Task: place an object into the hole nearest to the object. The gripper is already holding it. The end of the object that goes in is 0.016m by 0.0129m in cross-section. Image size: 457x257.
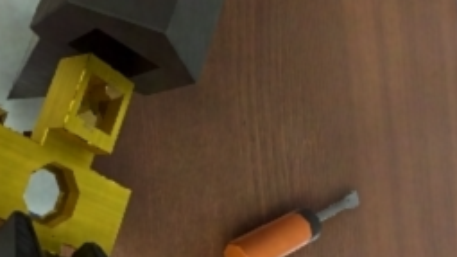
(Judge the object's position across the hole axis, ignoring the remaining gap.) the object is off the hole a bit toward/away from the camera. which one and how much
away, 5 mm
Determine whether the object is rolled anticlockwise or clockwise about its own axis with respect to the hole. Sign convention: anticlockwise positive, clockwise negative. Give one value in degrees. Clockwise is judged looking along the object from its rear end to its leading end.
-10.1
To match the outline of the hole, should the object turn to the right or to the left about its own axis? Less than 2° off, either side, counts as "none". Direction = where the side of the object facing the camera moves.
Left
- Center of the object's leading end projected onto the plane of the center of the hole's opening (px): x=102, y=59
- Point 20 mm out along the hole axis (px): x=86, y=127
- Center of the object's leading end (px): x=98, y=71
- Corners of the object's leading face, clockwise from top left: x=60, y=58, x=90, y=52, x=135, y=83, x=104, y=87
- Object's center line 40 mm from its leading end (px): x=44, y=218
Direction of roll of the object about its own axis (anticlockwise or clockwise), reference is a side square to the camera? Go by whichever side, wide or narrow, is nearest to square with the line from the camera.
Clockwise
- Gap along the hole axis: 3 mm
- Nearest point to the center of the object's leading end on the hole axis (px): x=108, y=67
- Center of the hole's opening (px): x=112, y=55
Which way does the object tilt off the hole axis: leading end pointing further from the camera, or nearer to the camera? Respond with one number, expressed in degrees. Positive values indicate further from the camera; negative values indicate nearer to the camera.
-0.6
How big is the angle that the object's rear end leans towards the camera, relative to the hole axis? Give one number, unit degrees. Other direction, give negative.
-0.6
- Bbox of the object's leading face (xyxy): [60, 52, 135, 87]
